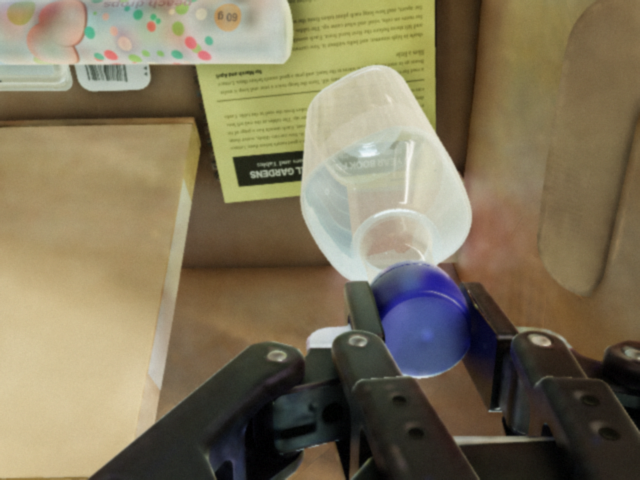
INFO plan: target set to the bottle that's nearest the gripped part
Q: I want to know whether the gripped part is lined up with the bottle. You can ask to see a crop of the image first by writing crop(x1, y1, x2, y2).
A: crop(310, 160, 500, 350)
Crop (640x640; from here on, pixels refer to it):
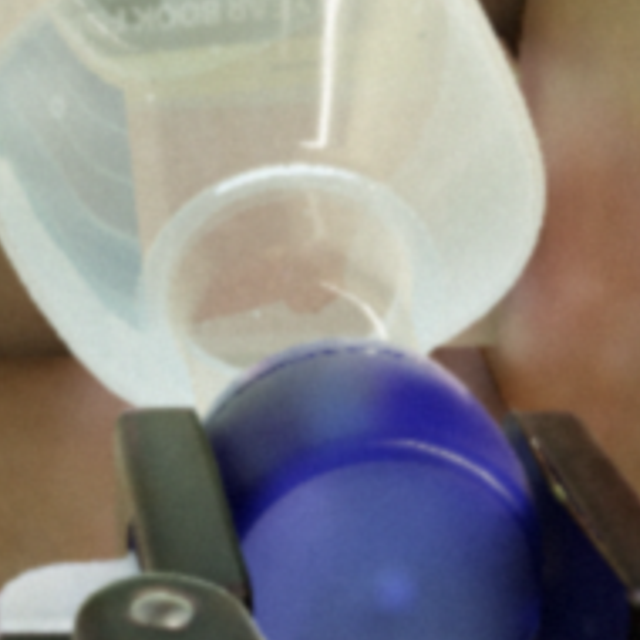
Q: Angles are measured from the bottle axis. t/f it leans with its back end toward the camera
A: true
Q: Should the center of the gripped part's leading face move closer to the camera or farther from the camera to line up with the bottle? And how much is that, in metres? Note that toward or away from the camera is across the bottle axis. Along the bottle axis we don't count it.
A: farther, 0.0001 m
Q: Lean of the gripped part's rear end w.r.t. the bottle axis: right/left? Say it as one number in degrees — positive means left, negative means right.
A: -2
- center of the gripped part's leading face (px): [336, 473]
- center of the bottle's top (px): [312, 396]
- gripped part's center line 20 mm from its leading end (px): [375, 587]
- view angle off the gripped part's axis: 30°
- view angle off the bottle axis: 34°
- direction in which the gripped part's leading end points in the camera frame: [-0.01, -0.37, 0.93]
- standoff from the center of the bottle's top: 0.0134 m
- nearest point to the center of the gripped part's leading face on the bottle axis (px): [331, 475]
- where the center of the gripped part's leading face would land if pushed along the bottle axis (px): [317, 395]
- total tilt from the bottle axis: 7°
